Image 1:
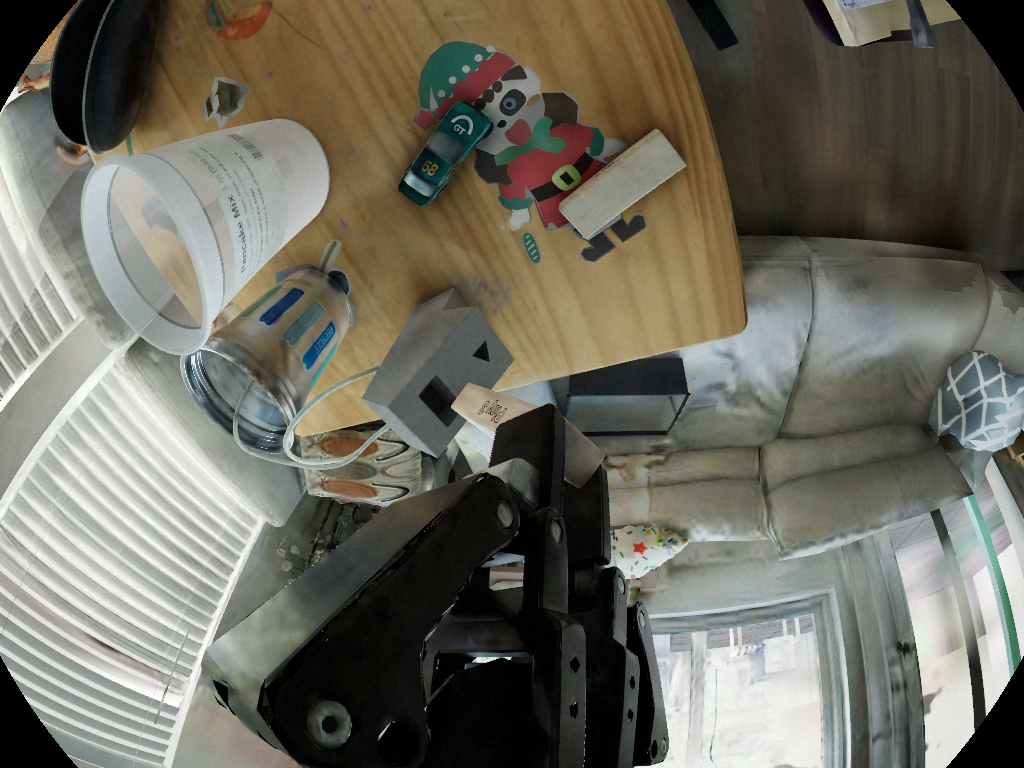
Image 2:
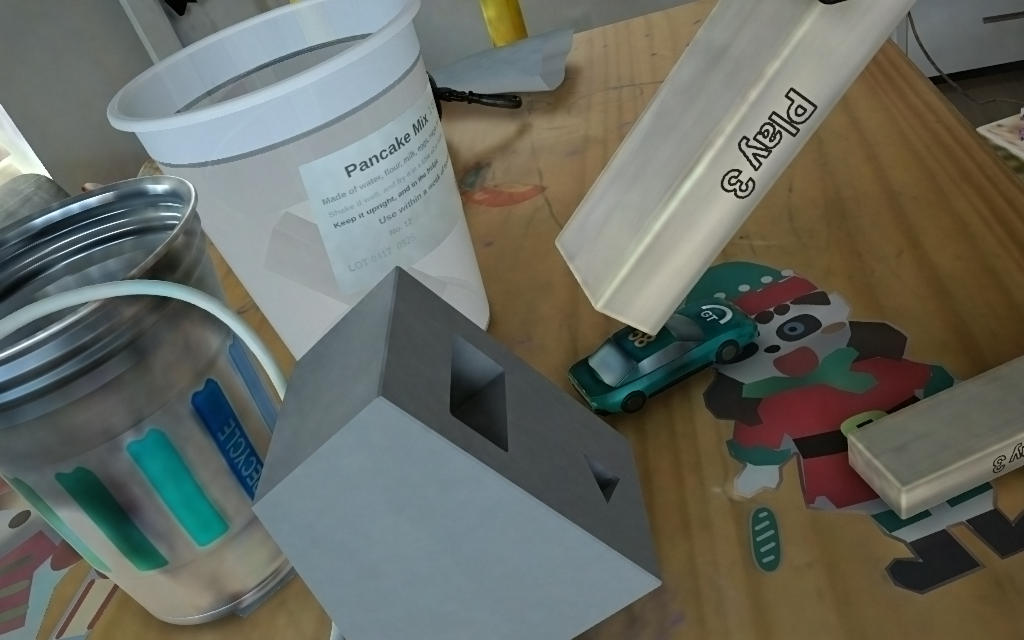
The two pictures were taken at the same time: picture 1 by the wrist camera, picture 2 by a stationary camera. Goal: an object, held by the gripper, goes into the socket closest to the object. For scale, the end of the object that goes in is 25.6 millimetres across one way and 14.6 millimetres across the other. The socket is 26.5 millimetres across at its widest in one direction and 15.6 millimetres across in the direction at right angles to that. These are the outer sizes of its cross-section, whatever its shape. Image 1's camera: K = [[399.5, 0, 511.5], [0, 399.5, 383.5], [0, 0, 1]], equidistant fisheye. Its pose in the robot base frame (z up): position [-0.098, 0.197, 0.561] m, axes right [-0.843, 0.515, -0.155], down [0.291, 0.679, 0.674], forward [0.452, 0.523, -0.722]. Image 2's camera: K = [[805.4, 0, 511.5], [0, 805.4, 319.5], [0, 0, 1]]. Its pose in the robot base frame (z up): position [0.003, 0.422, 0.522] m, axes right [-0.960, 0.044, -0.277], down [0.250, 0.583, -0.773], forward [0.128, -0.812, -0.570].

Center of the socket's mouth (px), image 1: [441, 401]
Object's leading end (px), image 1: [478, 409]
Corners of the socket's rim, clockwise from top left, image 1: [436, 374], [464, 407], [447, 427], [417, 395]
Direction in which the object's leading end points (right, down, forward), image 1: [-0.46, -0.13, 0.88]
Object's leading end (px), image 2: [601, 288]
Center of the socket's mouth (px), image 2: [479, 389]
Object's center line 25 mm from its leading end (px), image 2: [681, 178]
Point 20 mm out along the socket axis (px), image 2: [549, 332]
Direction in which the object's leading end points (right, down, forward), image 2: [-0.53, 0.77, 0.36]
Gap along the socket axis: 34 mm
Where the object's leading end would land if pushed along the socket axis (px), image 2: [478, 388]
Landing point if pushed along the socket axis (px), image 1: [441, 401]

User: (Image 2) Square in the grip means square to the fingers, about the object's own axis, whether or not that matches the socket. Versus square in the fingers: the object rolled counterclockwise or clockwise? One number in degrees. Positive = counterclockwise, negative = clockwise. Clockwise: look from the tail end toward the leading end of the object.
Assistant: 7.2

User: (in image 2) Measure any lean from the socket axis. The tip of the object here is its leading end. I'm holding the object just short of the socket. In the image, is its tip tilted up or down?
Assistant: Down

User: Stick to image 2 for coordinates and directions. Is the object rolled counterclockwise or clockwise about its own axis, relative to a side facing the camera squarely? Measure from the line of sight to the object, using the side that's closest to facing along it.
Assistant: Counterclockwise

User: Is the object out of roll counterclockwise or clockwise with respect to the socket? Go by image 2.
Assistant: Counterclockwise
